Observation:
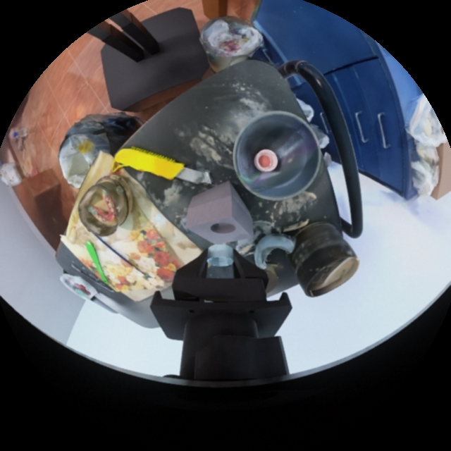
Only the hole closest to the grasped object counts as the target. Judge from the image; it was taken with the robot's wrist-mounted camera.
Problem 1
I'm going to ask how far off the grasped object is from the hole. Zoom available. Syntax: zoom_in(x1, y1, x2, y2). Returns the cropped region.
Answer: zoom_in(170, 180, 270, 280)
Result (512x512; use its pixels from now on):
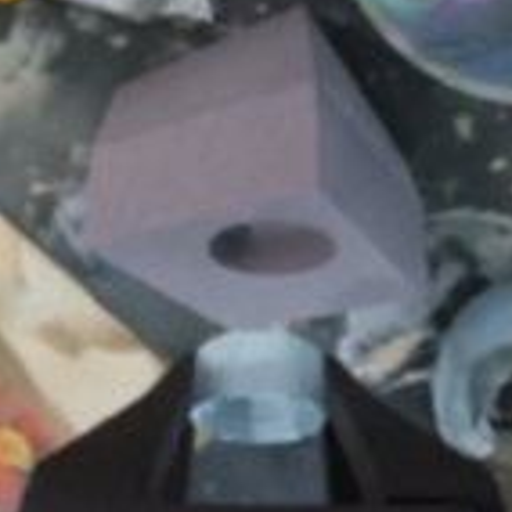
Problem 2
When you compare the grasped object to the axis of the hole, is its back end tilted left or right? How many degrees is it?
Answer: 0 degrees
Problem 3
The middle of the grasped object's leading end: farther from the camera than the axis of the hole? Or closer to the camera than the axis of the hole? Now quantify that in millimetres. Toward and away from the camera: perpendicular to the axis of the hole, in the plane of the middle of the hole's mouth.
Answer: Can't tell exactly from this view: probably between 11 mm closer and 1 mm closer. I'd look again from closer, or from another side.
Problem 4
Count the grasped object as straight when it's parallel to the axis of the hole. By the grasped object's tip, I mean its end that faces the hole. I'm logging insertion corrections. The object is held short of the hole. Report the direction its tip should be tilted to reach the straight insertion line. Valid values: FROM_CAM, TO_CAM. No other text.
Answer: TO_CAM
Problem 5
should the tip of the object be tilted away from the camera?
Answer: no
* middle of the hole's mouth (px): (272, 250)
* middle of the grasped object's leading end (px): (259, 357)
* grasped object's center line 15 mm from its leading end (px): (258, 415)
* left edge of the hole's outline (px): (207, 249)
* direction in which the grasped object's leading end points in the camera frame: [-0.01, -0.83, 0.56]
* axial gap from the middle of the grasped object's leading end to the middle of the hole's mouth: 31 mm
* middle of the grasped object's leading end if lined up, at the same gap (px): (271, 364)
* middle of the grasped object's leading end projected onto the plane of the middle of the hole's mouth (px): (260, 240)
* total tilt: 9 degrees
